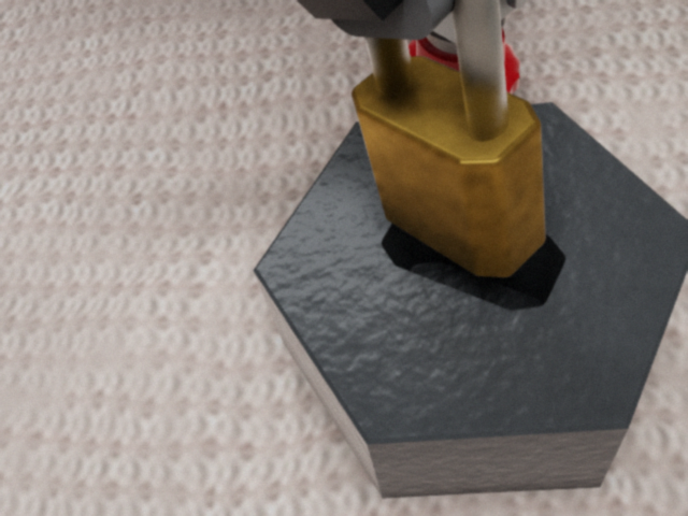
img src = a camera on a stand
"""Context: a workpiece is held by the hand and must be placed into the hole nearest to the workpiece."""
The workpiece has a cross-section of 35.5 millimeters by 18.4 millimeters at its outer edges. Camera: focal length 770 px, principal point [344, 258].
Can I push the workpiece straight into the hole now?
No. Tilt the workpiece's rear end 6° to the right and 5° nearer to the camera, pivoting on its bottom. Turn it 17° anticlockwise, as seen from its rear end. Shift the workpiece 2.5 mm to the right and 1.8 mm nearer to the camera. Then slide it straight in.
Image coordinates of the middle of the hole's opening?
[471, 250]
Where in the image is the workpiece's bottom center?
[459, 221]
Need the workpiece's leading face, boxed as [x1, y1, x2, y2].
[382, 170, 545, 279]
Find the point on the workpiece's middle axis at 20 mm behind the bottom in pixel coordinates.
[447, 151]
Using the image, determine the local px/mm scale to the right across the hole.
4.7
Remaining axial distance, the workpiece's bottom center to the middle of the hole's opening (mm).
8.1 mm
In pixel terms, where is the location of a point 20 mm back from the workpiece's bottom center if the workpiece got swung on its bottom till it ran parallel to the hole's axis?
[459, 157]
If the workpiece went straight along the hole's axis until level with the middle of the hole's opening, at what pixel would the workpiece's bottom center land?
[459, 243]
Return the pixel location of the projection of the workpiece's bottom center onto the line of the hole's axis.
[471, 228]
